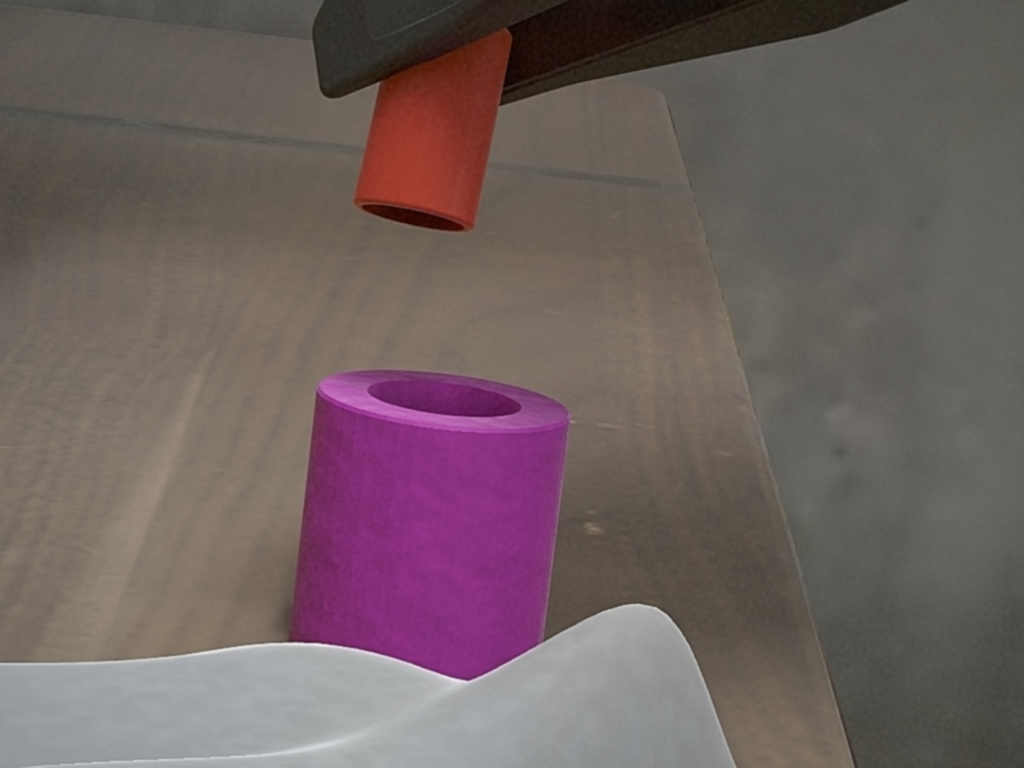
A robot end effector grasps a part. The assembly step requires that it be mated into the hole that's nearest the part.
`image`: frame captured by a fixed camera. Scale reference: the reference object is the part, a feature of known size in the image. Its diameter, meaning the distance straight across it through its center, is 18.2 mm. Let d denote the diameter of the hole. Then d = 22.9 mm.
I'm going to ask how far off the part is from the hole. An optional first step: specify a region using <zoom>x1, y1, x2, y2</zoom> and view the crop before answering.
<zoom>70, 0, 630, 560</zoom>
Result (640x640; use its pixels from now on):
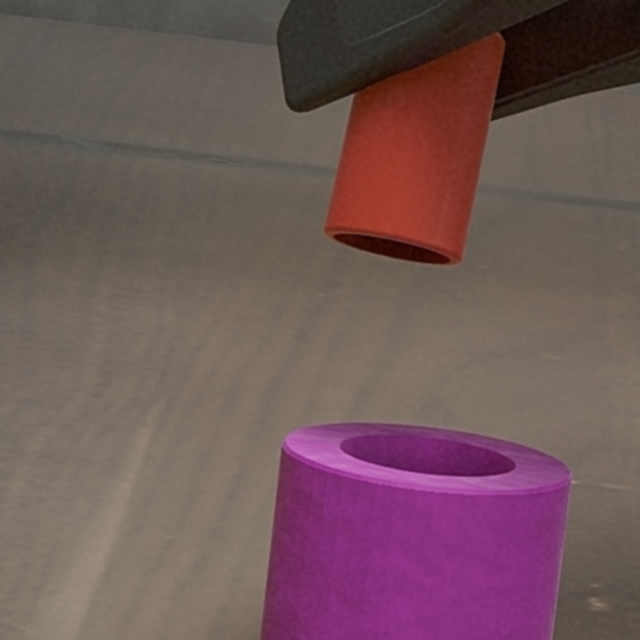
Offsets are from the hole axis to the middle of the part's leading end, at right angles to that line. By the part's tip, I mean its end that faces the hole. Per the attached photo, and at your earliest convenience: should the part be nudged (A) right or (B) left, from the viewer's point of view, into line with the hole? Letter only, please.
A
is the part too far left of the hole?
yes
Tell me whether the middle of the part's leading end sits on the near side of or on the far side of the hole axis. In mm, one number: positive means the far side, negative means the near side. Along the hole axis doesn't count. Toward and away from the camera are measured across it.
+2.2
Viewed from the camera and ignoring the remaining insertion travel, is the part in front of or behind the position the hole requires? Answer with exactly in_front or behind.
behind
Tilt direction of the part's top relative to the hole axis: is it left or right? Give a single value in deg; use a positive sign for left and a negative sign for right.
-5
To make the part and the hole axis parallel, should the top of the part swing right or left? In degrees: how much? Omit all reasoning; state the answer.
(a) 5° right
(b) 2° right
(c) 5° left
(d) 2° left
c
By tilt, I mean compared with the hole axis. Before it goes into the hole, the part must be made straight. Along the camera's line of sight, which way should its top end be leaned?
Toward the camera
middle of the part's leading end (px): (392, 248)
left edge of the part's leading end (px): (322, 234)
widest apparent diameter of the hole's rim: 178 px
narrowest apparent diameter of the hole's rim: 36 px
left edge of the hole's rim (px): (339, 445)
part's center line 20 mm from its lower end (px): (424, 97)
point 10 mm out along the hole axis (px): (436, 379)
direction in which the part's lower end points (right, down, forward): [-0.21, 0.97, -0.11]
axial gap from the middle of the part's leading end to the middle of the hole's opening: 25.8 mm
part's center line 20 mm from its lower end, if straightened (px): (410, 94)
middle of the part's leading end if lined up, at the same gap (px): (451, 258)
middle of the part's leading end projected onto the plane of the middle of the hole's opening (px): (369, 445)
